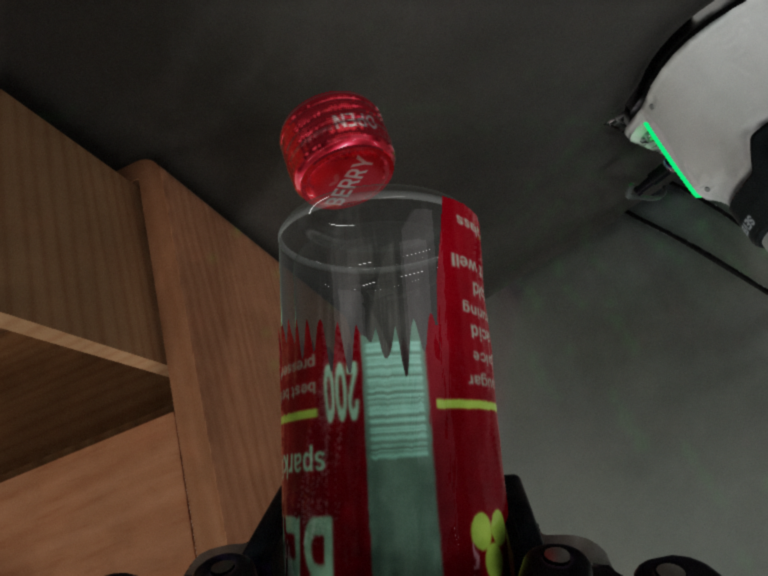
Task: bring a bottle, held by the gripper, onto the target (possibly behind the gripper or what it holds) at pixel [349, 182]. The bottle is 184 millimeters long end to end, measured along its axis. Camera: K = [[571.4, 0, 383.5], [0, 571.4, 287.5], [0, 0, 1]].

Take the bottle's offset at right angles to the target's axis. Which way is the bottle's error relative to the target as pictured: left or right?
Right
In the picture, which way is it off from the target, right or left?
right
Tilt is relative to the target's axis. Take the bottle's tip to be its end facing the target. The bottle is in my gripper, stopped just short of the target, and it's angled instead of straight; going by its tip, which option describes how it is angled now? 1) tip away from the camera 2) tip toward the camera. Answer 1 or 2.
2
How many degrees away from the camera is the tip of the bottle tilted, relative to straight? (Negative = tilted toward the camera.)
-5°
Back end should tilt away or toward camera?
toward
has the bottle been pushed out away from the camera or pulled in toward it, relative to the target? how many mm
pushed out away from the camera, 13.1 mm
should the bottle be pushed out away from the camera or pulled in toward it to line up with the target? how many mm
pulled in toward the camera, 13.1 mm
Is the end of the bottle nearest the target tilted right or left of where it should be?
right
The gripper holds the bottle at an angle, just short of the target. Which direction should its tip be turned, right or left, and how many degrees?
Left, 15 degrees
